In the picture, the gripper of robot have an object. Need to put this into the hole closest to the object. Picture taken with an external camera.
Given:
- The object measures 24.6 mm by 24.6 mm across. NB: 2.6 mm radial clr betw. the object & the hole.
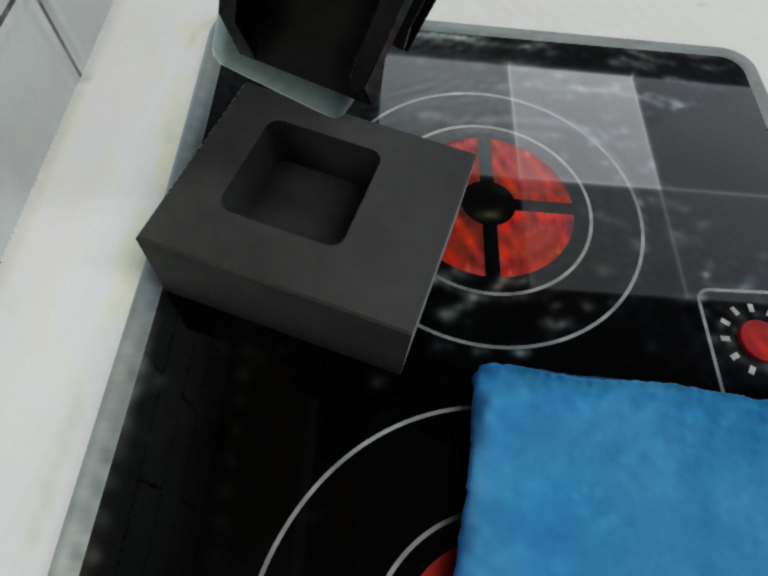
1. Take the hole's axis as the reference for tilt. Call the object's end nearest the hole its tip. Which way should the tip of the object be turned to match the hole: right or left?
Right
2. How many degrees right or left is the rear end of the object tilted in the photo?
18° right.
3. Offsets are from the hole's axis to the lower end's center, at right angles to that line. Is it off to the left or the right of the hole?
right
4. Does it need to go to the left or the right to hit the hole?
left
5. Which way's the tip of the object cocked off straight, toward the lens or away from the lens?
Toward
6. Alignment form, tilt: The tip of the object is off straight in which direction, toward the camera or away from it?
The tip is off straight by 12° toward the camera.
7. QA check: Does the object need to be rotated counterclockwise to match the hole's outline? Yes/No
No
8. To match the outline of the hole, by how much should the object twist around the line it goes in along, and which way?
Clockwise, 2°.
